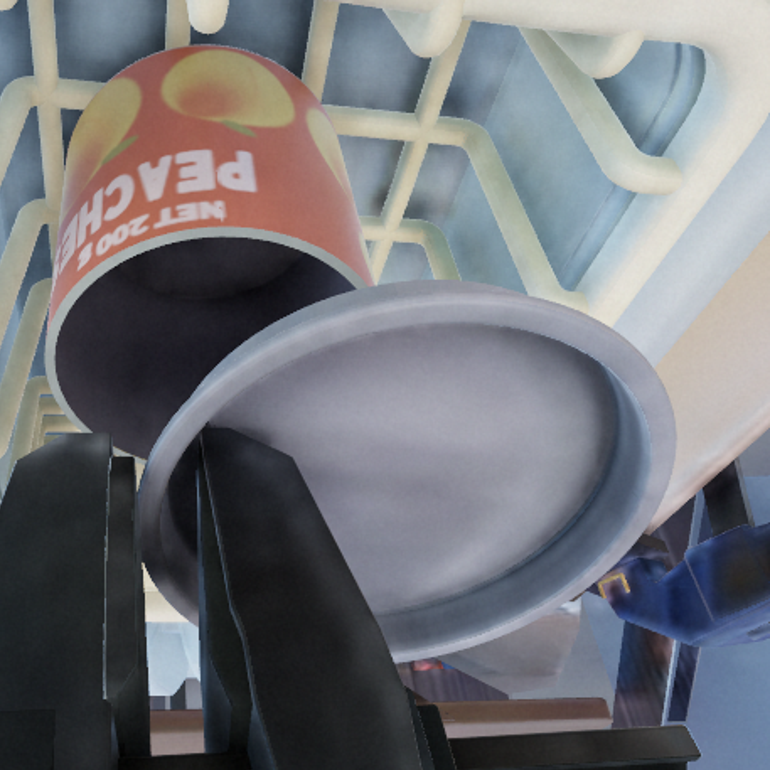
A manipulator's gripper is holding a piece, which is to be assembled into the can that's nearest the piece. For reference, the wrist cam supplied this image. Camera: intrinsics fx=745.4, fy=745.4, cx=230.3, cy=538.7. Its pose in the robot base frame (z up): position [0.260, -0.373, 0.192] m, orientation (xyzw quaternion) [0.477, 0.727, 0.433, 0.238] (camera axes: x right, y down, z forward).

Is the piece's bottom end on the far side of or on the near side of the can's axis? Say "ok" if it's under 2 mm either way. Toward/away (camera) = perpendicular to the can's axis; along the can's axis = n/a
Near side

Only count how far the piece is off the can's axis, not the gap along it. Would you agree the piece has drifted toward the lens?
Yes

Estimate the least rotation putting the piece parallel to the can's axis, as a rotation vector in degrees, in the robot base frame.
[-5, 8, 0]

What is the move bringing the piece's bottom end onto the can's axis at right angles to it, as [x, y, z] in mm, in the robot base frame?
[29.2, -8.1, 0.0]

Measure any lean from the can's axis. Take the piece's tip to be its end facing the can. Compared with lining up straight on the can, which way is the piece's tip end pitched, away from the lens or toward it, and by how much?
Away from the lens, 10°

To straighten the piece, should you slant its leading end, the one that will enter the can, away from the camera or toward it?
toward

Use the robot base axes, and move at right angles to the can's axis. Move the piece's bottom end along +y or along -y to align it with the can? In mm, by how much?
8.1 mm -y

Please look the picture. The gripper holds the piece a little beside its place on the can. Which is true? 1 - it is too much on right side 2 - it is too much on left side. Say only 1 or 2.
1

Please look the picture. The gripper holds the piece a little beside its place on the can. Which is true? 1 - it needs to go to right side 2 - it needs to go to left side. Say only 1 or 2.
2
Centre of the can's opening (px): (218, 373)
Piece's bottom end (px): (384, 482)
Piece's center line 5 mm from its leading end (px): (391, 509)
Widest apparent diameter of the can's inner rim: 325 px
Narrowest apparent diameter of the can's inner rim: 231 px
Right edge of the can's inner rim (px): (380, 348)
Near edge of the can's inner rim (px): (185, 238)
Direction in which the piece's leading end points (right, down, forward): [-0.05, -0.76, 0.65]
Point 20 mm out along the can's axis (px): (225, 459)
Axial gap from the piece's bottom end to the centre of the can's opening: 42.2 mm
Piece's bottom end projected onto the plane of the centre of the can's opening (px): (339, 268)
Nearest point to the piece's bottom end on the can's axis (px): (234, 572)
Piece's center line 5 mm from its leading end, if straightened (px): (391, 513)
